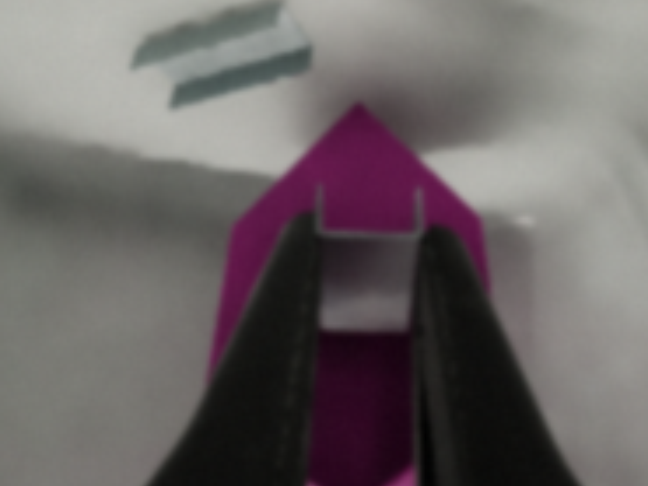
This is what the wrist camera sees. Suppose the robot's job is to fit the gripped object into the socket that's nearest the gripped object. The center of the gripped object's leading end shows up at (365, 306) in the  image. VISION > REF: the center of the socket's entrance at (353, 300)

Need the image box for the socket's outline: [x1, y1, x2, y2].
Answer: [298, 265, 407, 336]
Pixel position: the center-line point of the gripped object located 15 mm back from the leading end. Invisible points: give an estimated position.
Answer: (367, 261)
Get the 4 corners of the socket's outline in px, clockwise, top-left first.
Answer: (303, 268), (405, 265), (407, 334), (298, 336)
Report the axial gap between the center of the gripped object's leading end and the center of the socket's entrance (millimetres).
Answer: 4.6
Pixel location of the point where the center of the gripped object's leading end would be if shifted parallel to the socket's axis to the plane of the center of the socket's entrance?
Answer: (367, 319)
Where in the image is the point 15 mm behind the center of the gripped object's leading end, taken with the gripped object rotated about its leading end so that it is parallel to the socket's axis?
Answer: (356, 259)
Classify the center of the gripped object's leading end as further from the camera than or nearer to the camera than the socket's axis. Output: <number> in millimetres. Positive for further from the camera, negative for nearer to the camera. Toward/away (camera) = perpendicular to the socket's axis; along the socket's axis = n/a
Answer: -3.2
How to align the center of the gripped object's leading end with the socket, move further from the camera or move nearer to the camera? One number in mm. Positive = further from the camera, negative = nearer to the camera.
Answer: 3.2
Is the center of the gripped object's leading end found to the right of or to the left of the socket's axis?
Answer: right
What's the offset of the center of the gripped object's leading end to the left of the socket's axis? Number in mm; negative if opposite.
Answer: -1.5
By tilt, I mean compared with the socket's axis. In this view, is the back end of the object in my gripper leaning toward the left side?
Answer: No
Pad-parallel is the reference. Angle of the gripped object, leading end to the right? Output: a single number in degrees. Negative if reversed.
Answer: 0
